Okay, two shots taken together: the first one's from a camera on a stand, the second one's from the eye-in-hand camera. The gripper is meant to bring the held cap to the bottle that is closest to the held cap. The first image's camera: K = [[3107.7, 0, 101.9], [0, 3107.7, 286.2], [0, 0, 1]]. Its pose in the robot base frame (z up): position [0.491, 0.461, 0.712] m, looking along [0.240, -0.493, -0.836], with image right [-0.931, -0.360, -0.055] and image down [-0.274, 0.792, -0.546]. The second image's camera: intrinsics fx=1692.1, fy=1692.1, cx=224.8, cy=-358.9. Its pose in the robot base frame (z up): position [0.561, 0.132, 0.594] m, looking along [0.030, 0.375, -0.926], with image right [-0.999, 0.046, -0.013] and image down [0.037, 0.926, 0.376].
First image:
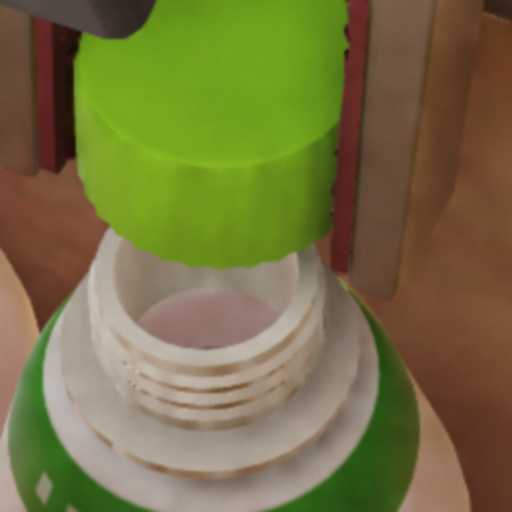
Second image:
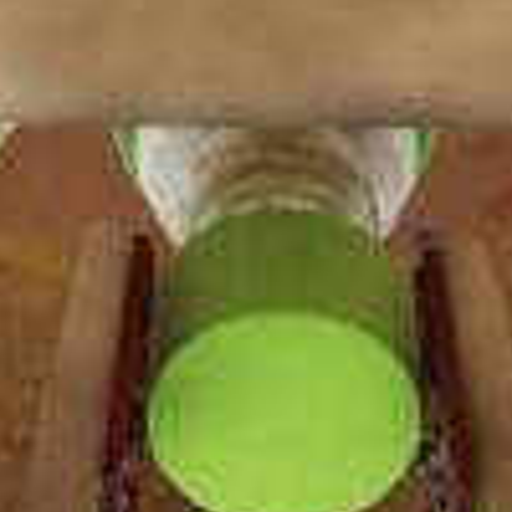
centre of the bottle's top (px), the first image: (205, 270)
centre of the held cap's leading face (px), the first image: (222, 151)
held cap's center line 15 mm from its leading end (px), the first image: (221, 61)
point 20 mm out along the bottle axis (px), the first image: (200, 166)
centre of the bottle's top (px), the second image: (279, 263)
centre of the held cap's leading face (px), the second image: (281, 318)
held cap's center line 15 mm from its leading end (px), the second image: (283, 415)
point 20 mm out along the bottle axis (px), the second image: (281, 387)
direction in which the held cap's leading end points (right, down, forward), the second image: [0.02, -0.33, 0.95]
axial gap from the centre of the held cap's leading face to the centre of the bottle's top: 15 mm
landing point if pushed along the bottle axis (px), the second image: (279, 227)
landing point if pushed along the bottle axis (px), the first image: (225, 230)
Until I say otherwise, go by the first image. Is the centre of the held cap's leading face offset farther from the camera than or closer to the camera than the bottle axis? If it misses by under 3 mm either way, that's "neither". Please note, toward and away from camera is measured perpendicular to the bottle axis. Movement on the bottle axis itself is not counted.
farther
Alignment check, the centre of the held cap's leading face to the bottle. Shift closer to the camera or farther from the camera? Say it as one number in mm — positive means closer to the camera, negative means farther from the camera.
5
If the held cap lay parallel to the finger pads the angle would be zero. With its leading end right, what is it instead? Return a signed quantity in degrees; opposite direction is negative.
-0.8
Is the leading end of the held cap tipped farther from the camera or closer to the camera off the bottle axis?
closer
